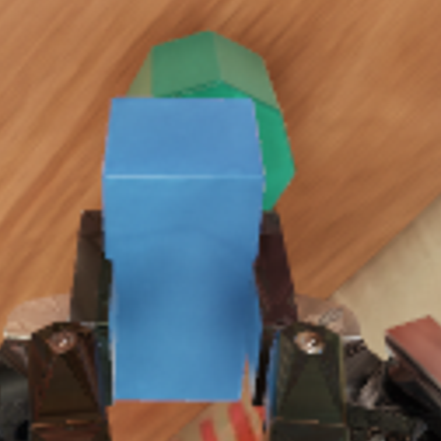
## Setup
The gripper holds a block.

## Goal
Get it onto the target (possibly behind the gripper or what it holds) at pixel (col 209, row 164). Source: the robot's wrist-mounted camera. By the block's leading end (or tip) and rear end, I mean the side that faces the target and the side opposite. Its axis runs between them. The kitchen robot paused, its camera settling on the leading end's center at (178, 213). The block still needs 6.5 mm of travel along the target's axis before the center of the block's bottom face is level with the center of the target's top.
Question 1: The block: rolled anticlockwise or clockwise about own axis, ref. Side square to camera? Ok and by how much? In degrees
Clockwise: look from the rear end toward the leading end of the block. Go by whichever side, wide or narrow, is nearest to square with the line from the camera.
clockwise, 2.4°
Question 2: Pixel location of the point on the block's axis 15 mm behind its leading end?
(179, 256)
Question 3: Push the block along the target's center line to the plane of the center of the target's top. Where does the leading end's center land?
(178, 200)
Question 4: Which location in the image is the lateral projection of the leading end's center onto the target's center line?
(211, 177)
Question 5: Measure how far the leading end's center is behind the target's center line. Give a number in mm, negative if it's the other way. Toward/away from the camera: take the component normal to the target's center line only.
8
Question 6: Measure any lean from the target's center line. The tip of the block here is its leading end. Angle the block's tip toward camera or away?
away
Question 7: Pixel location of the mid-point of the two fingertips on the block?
(179, 246)
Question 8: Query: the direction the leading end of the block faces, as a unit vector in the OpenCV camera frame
[0.00, -0.65, 0.76]
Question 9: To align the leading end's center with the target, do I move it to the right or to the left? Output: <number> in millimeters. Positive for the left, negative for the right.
-8
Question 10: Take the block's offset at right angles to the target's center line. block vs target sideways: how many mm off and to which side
8 mm, left
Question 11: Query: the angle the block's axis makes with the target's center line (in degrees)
8.1°
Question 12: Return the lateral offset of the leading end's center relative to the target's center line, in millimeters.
11 mm
